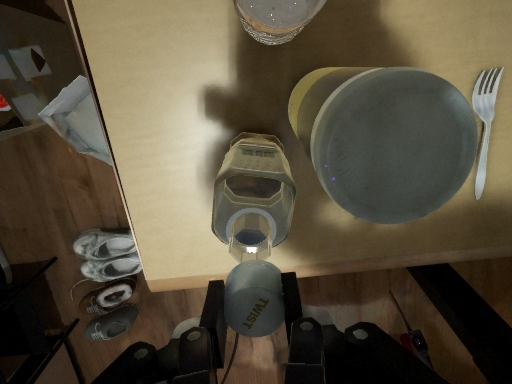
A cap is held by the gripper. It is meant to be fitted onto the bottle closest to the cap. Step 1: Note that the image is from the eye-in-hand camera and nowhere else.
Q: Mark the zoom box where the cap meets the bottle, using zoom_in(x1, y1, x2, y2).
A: zoom_in(200, 180, 340, 320)
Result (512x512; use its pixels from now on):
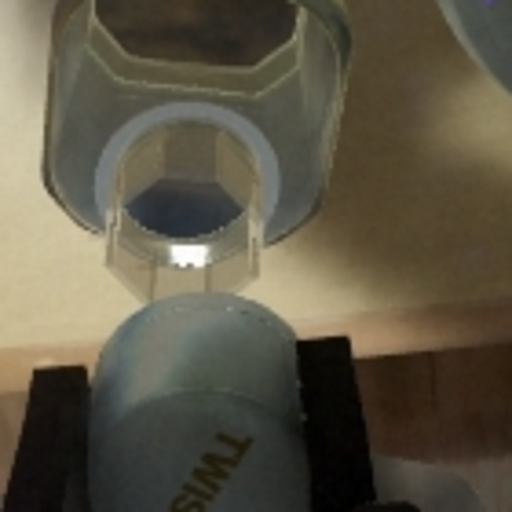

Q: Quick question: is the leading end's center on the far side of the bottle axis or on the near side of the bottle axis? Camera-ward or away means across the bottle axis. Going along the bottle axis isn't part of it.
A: far side

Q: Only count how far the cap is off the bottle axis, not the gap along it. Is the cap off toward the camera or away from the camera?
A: away from the camera
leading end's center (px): (202, 388)
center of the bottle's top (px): (184, 244)
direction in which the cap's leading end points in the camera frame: [0.01, -0.32, 0.95]
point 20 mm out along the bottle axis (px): (180, 312)
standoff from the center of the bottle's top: 23.4 mm
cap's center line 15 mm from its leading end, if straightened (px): (200, 456)
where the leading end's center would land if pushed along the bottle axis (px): (204, 302)
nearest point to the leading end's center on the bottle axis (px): (179, 325)
